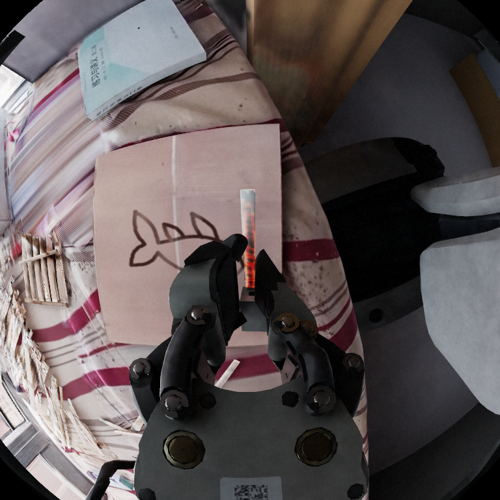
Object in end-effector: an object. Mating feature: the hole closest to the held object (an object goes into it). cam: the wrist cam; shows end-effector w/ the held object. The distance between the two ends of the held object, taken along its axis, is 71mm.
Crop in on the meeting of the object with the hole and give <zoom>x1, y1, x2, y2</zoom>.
<zoom>220, 230, 320, 330</zoom>
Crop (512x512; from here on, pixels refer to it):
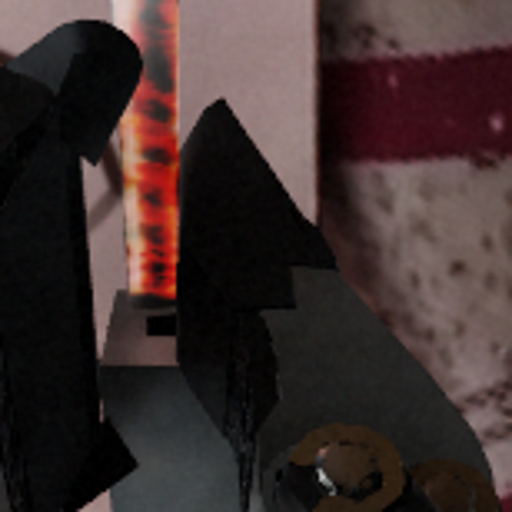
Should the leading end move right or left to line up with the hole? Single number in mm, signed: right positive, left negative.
3.5
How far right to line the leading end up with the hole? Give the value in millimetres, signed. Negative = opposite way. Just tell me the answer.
3.5
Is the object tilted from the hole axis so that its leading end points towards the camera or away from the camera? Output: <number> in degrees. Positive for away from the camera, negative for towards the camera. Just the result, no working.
20
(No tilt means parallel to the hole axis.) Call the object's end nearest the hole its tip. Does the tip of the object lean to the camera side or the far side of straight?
It leans to the far side, by 20°.
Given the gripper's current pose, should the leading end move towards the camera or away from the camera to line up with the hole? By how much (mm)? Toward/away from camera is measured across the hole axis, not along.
2.4 mm towards
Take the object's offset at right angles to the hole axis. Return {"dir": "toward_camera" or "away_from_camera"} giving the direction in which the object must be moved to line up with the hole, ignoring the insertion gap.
{"dir": "toward_camera"}
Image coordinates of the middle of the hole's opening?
(182, 324)
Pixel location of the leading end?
(153, 306)
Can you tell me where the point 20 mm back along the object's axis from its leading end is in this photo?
(150, 201)
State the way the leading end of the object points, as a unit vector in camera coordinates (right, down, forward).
[0.02, 0.74, 0.68]
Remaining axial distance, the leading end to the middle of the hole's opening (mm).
1.5 mm
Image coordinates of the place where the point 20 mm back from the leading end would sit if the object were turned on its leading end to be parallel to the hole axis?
(146, 165)
